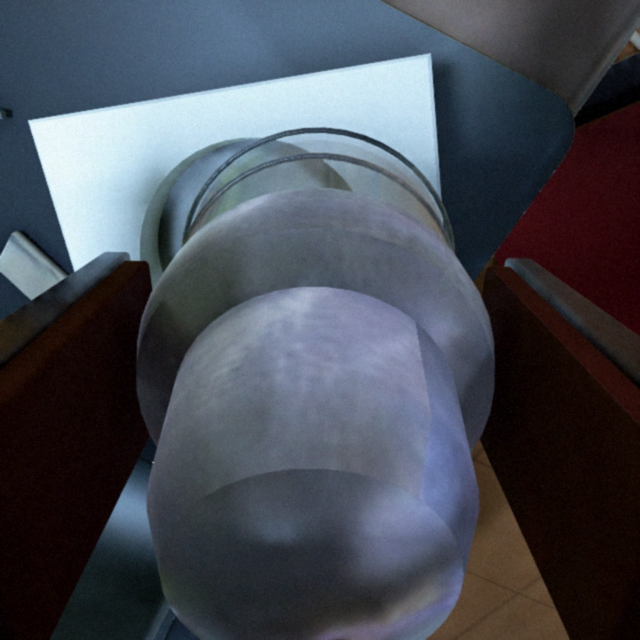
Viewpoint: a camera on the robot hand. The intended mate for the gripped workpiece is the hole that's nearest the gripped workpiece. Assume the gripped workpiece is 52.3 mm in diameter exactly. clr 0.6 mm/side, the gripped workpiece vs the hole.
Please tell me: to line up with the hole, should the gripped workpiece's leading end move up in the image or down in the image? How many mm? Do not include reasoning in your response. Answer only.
down, 1.9 mm
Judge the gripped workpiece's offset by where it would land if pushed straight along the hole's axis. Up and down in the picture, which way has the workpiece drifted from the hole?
Up
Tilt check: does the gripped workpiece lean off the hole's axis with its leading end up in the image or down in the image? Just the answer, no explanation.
up
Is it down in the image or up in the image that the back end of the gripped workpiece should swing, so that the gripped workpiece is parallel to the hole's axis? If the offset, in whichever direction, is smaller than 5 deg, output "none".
up
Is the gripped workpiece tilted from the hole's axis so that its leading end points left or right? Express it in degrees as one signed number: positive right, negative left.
-1
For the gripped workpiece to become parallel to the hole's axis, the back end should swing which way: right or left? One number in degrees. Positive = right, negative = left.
-1
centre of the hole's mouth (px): (256,261)
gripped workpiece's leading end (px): (317,270)
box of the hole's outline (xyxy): [139, 137, 373, 369]
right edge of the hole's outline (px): (374,262)
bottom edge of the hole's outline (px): (261,369)
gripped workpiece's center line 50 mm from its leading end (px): (314,437)
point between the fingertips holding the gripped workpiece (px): (316,336)
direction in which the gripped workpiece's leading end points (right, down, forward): [0.00, -0.44, 0.90]
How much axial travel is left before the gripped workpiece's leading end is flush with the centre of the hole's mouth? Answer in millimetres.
Hard to tell from nearly end-on: about 11 to 24 mm. A look from the side would settle it.
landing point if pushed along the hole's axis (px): (319,253)
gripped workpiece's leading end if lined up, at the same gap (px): (245,279)
